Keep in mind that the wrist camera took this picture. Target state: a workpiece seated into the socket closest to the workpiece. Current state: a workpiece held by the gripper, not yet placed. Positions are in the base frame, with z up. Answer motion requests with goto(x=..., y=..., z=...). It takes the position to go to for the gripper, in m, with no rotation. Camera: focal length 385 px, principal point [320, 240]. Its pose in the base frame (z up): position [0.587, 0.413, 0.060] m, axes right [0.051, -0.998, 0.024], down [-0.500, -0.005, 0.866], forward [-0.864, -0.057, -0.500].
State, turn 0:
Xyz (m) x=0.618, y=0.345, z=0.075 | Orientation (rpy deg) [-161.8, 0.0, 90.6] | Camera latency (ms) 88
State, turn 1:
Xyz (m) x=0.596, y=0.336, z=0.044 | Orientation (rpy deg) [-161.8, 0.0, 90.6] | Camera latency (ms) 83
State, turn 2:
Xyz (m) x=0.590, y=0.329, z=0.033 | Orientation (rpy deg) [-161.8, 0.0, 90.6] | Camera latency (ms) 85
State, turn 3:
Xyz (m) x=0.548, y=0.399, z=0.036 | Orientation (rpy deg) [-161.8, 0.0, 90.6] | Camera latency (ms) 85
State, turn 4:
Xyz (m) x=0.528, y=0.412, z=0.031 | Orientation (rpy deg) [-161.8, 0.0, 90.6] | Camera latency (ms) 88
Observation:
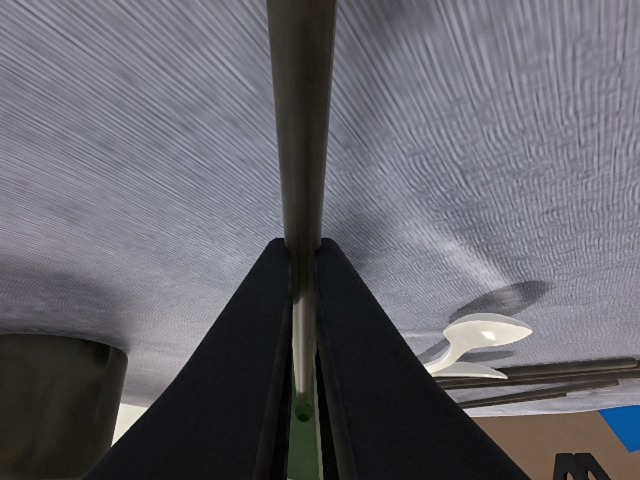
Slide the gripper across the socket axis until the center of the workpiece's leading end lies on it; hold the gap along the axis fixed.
goto(x=0.528, y=0.412, z=0.035)
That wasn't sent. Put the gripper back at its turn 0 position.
goto(x=0.618, y=0.345, z=0.075)
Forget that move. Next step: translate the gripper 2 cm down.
goto(x=0.528, y=0.412, z=0.011)
